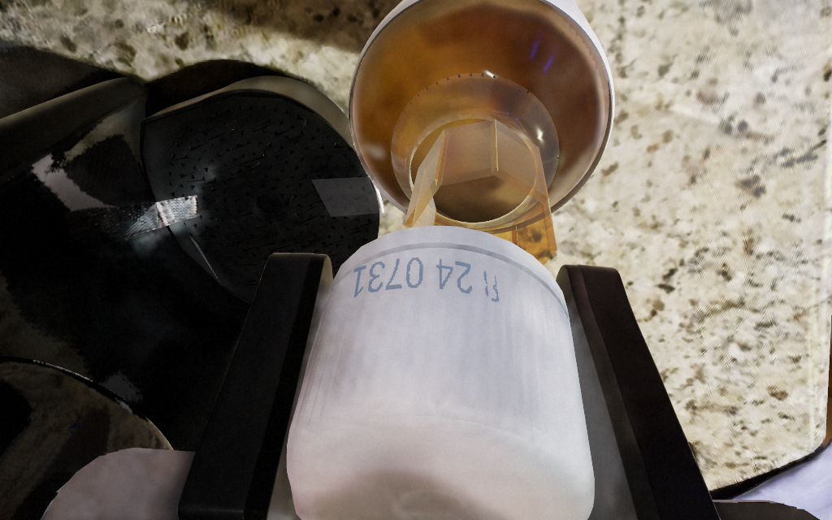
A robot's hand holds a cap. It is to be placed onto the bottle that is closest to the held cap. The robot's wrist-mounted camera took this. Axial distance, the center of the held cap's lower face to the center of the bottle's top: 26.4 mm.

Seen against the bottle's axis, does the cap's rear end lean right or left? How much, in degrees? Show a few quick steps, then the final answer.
Leading end at (444, 322)
20 mm back along its center line: (433, 466)
If it were straight, that would be at (430, 452)
The difference has a component of 3.1 px right
At about 10.12 px/mm, that's 3.1 / 10.12 = 0.3 mm
Its rear end leans asin(0.3 / 20) = 1° that way, so its leading end points left
Final answer: 1 degree right
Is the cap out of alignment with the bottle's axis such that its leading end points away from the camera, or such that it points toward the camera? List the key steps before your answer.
If it were straight, the cap would be seen about 39° from end-on
It's seen about 46° from end-on
Its rear end leans 46 - 39 = 7° away from the camera, so its leading end points toward the camera
Final answer: toward
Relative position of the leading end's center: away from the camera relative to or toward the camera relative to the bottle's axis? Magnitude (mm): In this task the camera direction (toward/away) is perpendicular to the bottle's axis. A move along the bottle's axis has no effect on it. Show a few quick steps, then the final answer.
Leading end at (444, 322), bottle at (480, 237)
Gap along the axis ≈ 26.4 mm
Pushed straight on, it lands at (455, 221)
Its miss has a component of 14.0 px toward the camera
Scale that way ≈ 5.21 px/mm
Offset = 14.0 / 5.21 = 2.7 mm
Final answer: 2.7 mm toward
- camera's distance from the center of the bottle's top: 9.6 cm
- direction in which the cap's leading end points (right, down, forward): [0.10, -0.63, 0.77]
